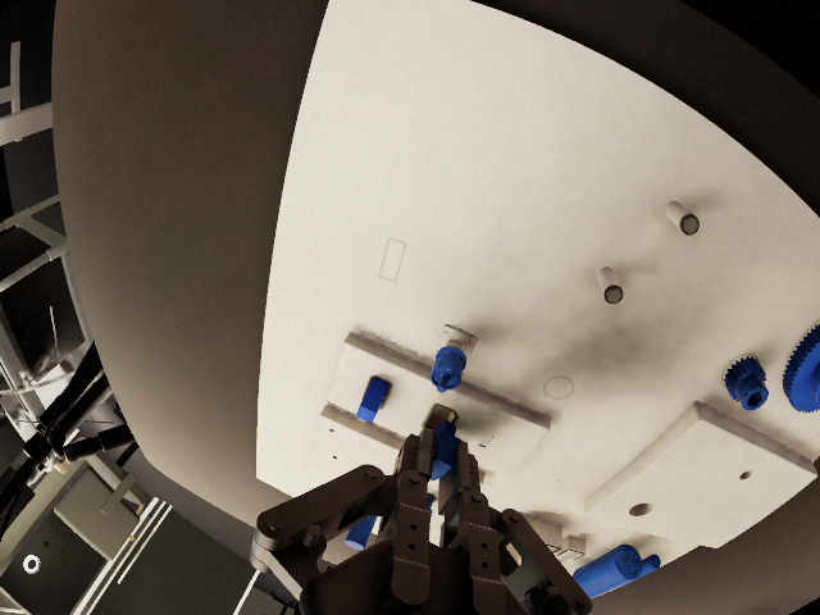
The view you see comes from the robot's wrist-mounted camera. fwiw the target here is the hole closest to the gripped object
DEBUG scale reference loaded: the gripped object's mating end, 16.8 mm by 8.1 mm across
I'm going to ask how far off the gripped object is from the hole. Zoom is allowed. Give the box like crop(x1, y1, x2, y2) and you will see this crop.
crop(380, 370, 510, 500)
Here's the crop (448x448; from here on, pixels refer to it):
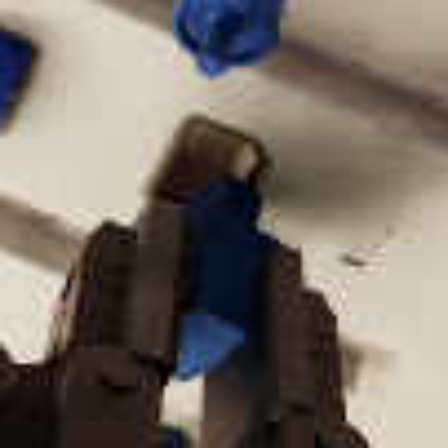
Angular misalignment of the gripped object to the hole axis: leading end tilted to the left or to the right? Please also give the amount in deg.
4 degrees left
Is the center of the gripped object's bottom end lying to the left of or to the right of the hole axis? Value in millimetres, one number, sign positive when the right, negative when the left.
3
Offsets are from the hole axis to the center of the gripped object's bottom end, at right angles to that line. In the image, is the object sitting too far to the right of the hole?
Yes
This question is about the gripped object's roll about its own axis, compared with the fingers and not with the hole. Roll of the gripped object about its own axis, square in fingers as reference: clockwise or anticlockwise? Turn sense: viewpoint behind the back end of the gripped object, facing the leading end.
clockwise
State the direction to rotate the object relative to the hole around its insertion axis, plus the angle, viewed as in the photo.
counterclockwise, 14°
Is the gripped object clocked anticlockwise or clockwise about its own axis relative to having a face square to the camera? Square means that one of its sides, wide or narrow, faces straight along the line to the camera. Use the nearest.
clockwise
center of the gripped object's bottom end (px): (218, 204)
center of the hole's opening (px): (207, 173)
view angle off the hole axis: 49 degrees
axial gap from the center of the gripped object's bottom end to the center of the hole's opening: 3 mm
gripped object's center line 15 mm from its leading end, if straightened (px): (197, 278)
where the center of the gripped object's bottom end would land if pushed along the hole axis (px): (222, 190)
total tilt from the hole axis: 7 degrees
